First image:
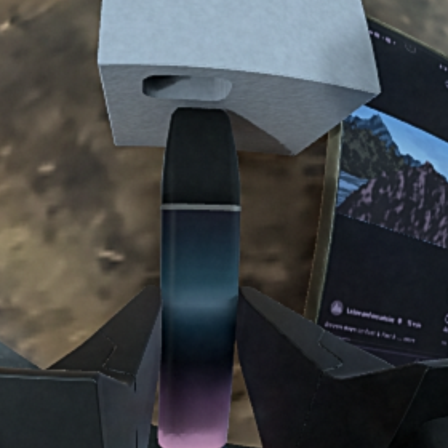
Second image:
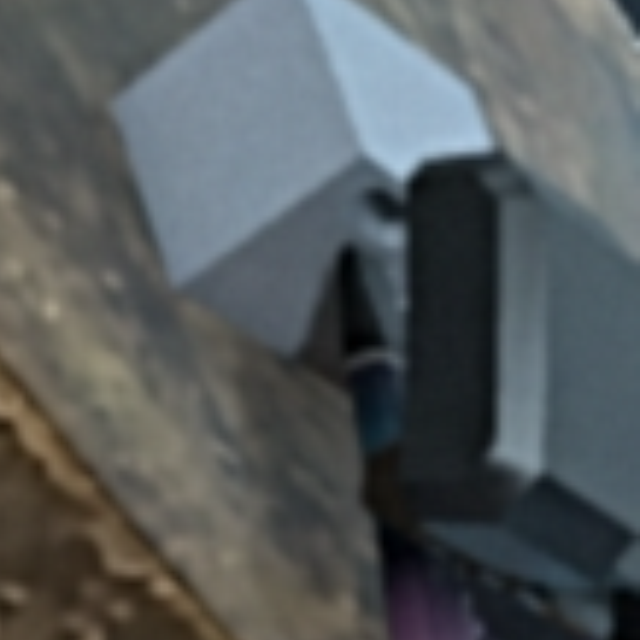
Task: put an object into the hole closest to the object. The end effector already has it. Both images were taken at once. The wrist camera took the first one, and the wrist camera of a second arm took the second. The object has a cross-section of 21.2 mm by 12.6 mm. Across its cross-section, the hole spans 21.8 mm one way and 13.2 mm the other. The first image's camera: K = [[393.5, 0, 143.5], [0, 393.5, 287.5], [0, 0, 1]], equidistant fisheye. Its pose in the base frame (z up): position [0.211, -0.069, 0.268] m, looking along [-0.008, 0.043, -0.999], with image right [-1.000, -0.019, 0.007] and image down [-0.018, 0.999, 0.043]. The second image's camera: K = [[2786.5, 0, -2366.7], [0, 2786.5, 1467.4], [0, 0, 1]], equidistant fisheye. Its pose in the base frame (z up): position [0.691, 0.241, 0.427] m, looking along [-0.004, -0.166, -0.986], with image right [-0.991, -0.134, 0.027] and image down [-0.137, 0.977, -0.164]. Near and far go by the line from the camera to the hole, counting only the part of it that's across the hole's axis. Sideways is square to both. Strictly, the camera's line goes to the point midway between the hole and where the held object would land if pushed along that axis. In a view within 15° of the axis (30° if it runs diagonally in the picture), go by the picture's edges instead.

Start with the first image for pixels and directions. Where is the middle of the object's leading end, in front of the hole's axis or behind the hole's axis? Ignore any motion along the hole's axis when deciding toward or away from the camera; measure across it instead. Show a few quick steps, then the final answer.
The first image: leading end at (199, 110), hole at (186, 88)
The second image: leading end at (360, 255), hole at (383, 217)
Let g be the gap along the axis, d the offset away from the first image's camera, and s the offset to the right in the first image
s ≈ 3.4 mm
In the first image it looks 6.1 mm out along the axis: 0.89 g + 0.45 d - 0.01 s = 6.1
In the second image it looks -7.9 mm across the axis (right is positive): -0.82 d + 0.57 s = -7.9
Solving: g = 0.8 mm, d = 12.0 mm
=> behind

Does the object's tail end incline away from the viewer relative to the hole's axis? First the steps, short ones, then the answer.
If it were straight, the object would be seen about 66° from end-on
It's seen about 74° from end-on
Its tail end leans 74 - 66 = 8° away from the viewer, so its leading end points toward the viewer
=> yes

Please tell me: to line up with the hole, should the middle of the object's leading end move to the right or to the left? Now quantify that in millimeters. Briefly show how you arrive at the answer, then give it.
Leading end at (199, 110), hole at (186, 88)
Gap along the axis ≈ 0.8 mm
Pushed straight in, it lands at (199, 107)
Its miss has a component of 13.2 px to the right
Scale that way ≈ 3.85 px/mm
Offset = 13.2 / 3.85 = 3.4 mm
=> left, 3.4 mm

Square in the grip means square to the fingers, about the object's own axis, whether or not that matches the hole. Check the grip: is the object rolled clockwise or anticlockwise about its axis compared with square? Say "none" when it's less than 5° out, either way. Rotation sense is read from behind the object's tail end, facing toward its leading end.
none
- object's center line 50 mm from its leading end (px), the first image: (198, 290)
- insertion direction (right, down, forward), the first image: [0.02, -1.00, -0.04]
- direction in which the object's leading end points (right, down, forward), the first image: [0.00, -0.99, -0.17]
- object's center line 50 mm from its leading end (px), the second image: (406, 482)
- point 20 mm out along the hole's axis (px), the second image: (411, 301)
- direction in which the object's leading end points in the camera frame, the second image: [0.12, -0.99, 0.04]
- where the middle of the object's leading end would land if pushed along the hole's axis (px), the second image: (359, 251)

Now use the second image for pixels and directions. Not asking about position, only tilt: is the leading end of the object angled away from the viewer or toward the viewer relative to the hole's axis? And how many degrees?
toward, 4°

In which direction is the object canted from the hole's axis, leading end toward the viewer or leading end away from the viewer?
toward
